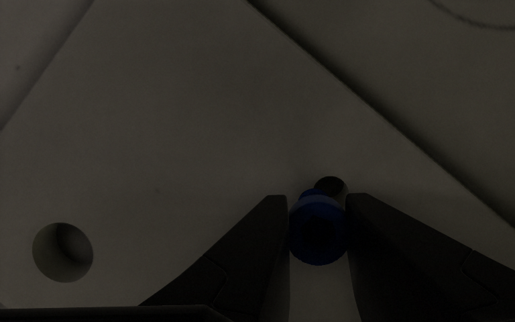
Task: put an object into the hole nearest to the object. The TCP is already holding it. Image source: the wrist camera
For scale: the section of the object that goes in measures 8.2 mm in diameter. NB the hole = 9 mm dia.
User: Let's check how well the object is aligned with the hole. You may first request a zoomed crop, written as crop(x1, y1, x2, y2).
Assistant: crop(230, 130, 360, 260)
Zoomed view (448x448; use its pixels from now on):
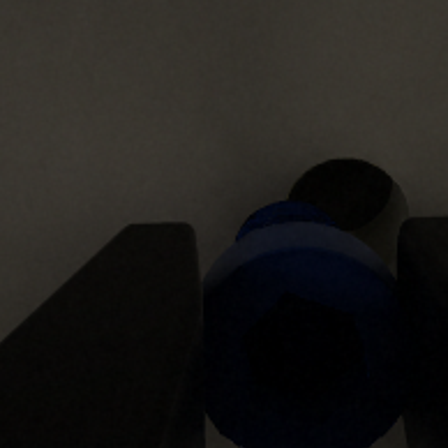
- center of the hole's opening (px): [345, 219]
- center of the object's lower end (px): [289, 254]
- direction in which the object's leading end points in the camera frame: [0.08, -0.13, 0.99]
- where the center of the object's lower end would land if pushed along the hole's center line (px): [289, 247]

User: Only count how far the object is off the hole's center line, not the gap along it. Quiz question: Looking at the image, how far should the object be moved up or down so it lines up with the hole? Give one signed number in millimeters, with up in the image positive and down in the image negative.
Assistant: +2 mm

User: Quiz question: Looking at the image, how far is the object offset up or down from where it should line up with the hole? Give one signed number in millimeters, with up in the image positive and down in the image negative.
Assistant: -2 mm

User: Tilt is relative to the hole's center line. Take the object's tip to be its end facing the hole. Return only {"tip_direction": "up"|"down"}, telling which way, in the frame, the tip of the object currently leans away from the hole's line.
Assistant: {"tip_direction": "down"}

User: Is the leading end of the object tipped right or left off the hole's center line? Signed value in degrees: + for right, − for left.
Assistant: 0

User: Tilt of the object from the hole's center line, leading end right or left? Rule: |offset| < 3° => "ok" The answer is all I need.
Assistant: ok
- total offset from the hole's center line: 5 mm
